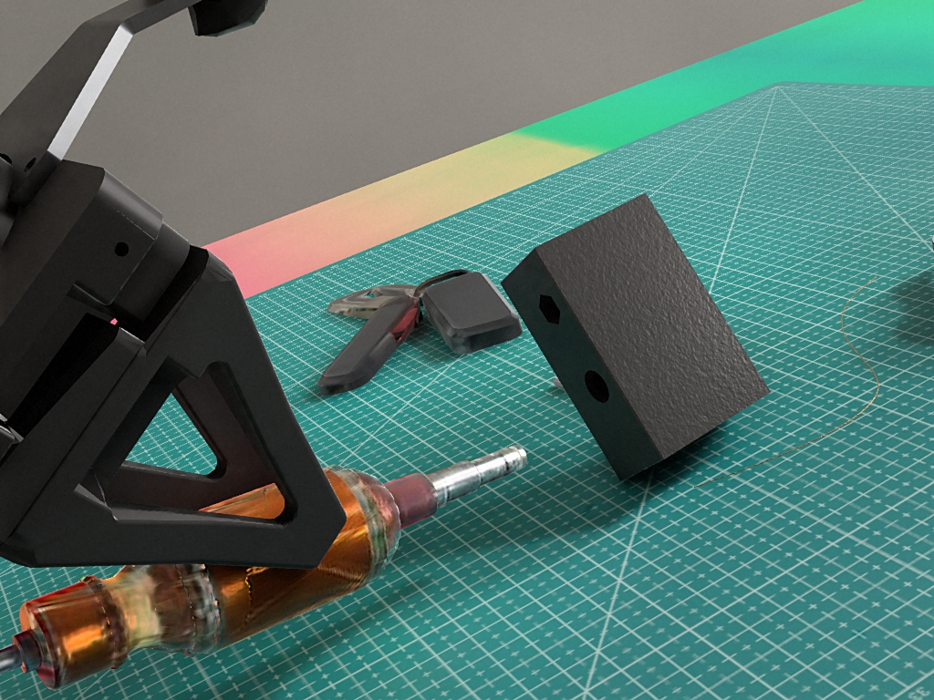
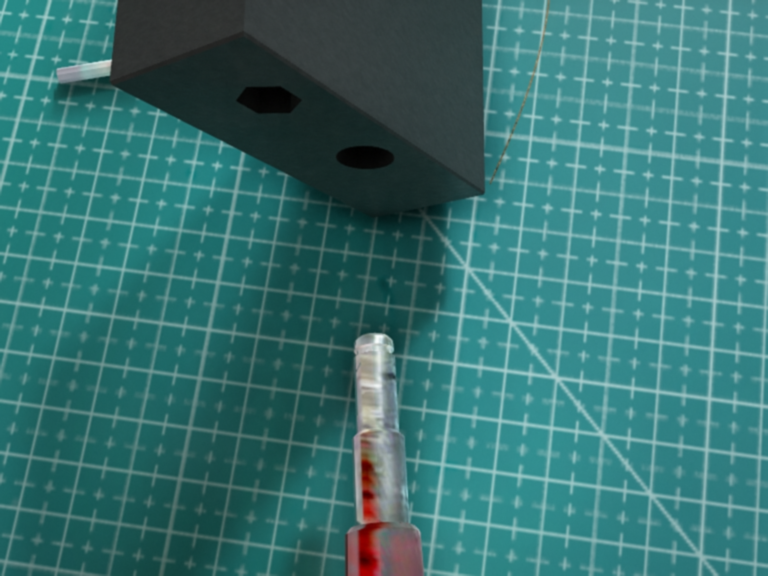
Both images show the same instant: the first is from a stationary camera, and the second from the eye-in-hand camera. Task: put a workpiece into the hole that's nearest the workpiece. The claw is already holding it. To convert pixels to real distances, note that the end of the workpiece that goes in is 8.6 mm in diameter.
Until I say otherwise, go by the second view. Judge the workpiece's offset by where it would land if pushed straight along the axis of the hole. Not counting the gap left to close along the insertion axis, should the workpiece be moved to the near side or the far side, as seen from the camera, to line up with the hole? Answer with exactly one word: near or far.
near

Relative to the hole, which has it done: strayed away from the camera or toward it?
away

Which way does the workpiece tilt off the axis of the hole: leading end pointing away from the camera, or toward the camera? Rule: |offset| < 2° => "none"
away

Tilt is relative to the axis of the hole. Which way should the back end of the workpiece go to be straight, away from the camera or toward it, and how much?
Away from the camera, 11 degrees.
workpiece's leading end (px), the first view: (520, 455)
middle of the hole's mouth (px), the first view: (596, 386)
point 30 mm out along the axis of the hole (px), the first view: (514, 434)
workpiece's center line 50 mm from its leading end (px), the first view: (368, 516)
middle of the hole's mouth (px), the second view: (365, 157)
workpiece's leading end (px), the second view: (373, 338)
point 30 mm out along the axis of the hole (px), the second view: (361, 326)
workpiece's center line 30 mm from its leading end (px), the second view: (381, 515)
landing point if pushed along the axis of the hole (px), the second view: (376, 170)
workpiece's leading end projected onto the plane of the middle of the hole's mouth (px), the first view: (605, 406)
